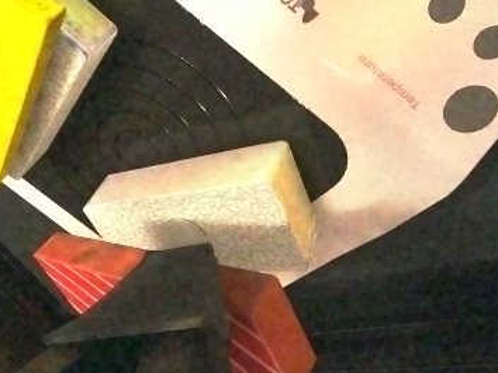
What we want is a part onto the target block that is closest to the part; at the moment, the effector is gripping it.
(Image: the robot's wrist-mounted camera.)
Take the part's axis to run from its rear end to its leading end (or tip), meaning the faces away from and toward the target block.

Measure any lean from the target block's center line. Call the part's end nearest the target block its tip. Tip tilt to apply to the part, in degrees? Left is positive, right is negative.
+11°
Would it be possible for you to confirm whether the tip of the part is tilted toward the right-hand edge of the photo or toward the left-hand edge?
It is tilted toward the right-hand edge.
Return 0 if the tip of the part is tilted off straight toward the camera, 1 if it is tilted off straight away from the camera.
0
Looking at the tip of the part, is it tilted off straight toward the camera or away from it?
Toward
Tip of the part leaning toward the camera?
Yes
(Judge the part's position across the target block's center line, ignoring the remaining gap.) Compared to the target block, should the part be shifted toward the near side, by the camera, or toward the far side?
Toward the far side, 25.3 mm.
